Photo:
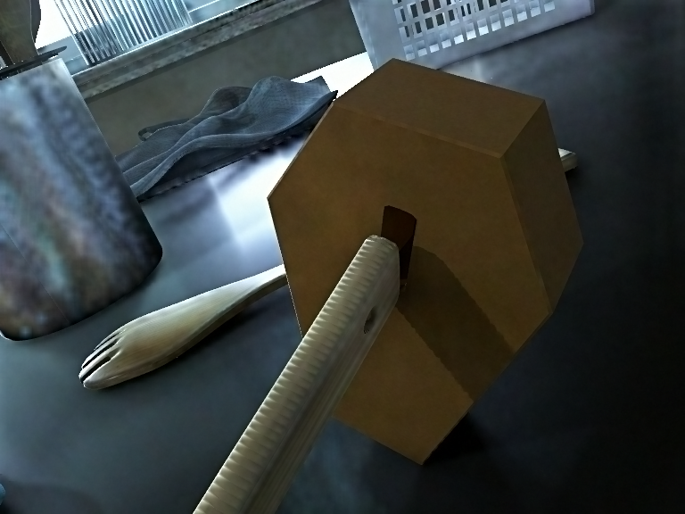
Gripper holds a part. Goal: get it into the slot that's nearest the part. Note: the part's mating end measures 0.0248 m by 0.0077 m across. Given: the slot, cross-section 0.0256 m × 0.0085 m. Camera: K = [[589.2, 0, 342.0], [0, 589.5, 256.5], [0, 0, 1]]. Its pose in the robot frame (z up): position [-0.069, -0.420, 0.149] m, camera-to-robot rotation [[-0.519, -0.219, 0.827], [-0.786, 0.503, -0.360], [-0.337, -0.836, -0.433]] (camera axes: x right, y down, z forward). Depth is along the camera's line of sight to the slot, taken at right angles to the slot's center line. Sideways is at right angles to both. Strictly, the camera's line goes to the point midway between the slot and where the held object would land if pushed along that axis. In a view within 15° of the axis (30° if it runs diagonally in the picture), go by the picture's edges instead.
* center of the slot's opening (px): (394, 251)
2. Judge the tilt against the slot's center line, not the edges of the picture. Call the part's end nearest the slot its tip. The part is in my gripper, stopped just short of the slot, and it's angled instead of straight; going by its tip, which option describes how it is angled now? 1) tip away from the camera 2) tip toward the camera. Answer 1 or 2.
2
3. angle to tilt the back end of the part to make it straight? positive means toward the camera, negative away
+13°
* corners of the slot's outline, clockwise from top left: (384, 203), (417, 215), (404, 294), (375, 282)
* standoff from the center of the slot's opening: 2.6 mm
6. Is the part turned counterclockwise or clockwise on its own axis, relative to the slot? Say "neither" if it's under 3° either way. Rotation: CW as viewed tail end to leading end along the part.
neither
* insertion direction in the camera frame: [0.51, -0.55, 0.67]
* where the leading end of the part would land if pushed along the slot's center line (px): (393, 256)
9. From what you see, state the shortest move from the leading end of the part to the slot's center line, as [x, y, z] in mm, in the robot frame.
[-0.9, -0.4, 1.6]
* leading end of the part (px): (388, 262)
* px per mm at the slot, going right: 4.1
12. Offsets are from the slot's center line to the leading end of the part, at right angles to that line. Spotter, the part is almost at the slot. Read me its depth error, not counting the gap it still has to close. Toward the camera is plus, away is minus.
-1.8 mm
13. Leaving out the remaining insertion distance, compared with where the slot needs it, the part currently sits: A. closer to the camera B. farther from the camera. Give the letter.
B
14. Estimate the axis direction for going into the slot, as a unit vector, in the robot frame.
[0.41, -0.91, 0.00]
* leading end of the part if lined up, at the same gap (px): (390, 257)
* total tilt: 14°
